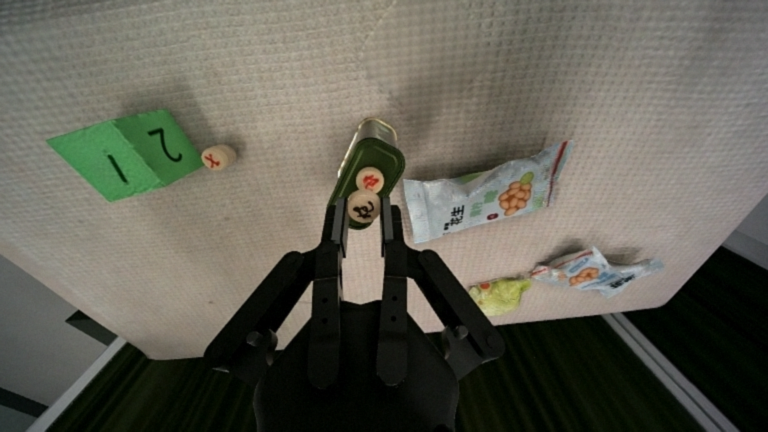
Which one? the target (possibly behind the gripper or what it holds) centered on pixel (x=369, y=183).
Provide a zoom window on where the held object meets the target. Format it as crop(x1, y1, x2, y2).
crop(310, 140, 410, 240)
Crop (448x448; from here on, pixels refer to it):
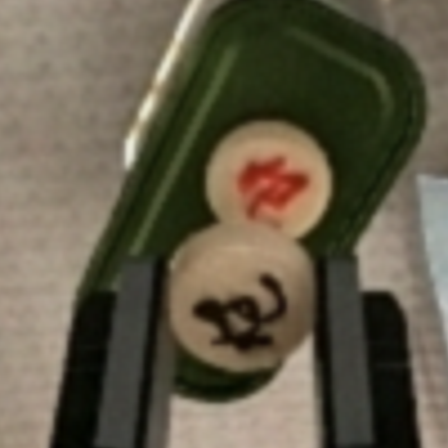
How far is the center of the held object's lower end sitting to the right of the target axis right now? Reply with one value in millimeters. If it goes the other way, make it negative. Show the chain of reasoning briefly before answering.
Leading end at (243,280), target at (268,194)
Gap along the axis ≈ 37.6 mm
Pushed straight on, it lands at (250,184)
Its miss has a component of 18.4 px left
Scale that way ≈ 5.1 px/mm
Offset = 18.4 / 5.1 = 3.6 mm
=> -3.6
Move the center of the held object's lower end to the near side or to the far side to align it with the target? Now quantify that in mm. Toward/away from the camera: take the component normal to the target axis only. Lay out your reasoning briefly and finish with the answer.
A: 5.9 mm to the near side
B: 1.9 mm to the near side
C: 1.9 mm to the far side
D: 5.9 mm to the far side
Leading end at (243,280), target at (268,194)
Gap along the axis ≈ 37.6 mm
Pushed straight on, it lands at (250,184)
Its miss has a component of 8.8 px to the near side
Scale that way ≈ 4.65 px/mm
Offset = 8.8 / 4.65 = 1.9 mm
=> C
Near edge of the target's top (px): (271,138)
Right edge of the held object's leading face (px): (315,284)
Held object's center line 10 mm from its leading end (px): (242,312)
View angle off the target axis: 25 deg
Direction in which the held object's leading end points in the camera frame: [-0.04, -0.55, 0.83]
